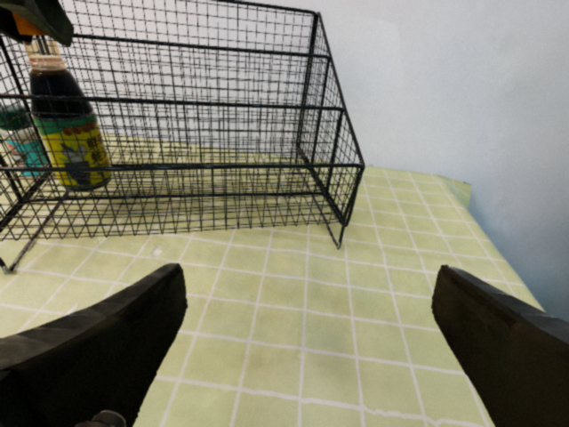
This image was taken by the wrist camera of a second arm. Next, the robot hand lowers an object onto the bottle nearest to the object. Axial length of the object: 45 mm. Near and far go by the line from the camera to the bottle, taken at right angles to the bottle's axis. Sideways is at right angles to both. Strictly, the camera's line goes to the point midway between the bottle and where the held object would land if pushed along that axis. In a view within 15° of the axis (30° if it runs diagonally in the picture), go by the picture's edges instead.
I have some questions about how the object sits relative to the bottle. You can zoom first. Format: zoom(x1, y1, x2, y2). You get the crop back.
zoom(0, 0, 100, 100)
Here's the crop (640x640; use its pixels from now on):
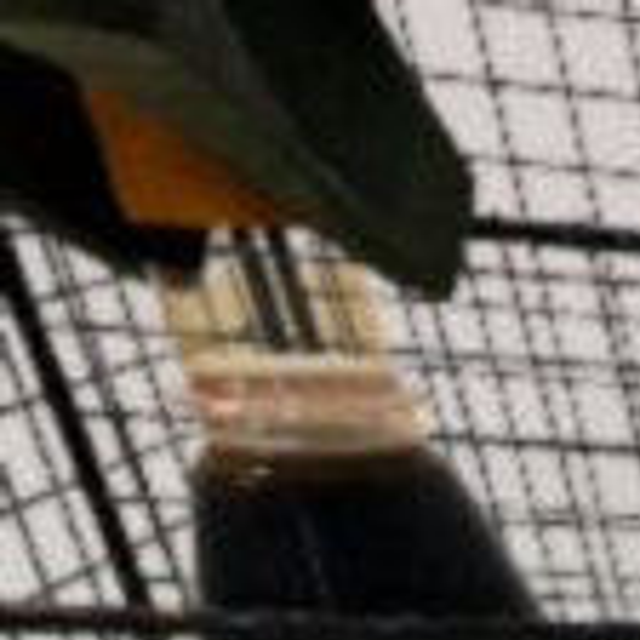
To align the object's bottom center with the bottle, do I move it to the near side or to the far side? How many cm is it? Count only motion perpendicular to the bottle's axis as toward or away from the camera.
Unclear from this view: somewhere between 0.10 cm to the far side and 2.00 cm to the far side. A closer look or another angle would help.
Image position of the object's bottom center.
(266, 219)
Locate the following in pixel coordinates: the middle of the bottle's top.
(292, 369)
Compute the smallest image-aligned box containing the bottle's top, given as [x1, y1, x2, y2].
[182, 353, 397, 386]
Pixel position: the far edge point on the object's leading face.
(262, 210)
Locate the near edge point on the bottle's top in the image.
(298, 386)
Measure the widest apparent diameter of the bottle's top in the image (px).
216
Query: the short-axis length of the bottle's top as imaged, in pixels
33
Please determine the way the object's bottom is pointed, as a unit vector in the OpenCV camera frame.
[-0.05, 0.82, 0.57]
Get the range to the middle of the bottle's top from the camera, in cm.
38.9 cm
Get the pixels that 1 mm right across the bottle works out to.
8.3
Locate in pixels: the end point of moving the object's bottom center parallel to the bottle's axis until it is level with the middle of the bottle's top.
(319, 376)
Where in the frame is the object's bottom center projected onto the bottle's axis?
(238, 213)
